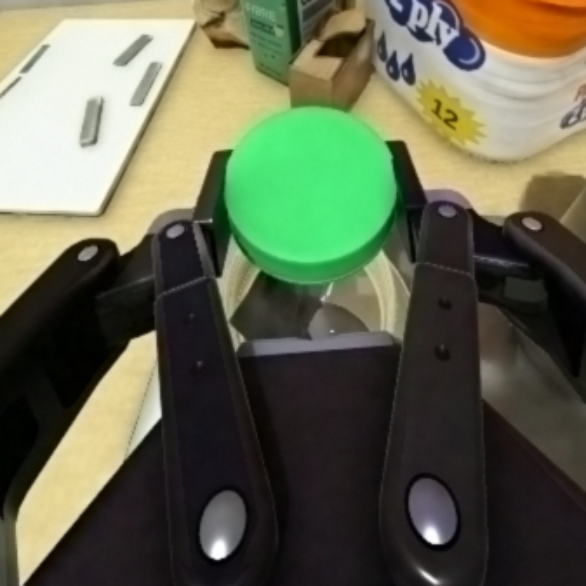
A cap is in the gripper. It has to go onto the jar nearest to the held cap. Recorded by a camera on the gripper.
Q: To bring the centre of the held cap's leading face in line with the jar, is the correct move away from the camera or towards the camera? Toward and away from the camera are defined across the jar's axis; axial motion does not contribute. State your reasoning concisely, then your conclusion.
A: Lower end at [311, 191], jar at [308, 282]
Gap along the axis ≈ 5.0 mm
Pushed straight on, it lands at [312, 199]
Its miss has a component of 82.3 px away from the camera
Scale that way ≈ 3.02 px/mm
Offset = 82.3 / 3.02 = 27.3 mm
Final answer: towards
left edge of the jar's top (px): [223, 292]
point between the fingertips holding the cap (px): [309, 163]
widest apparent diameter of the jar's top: 193 px
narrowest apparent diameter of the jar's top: 170 px
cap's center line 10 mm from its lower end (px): [310, 176]
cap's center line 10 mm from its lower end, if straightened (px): [310, 176]
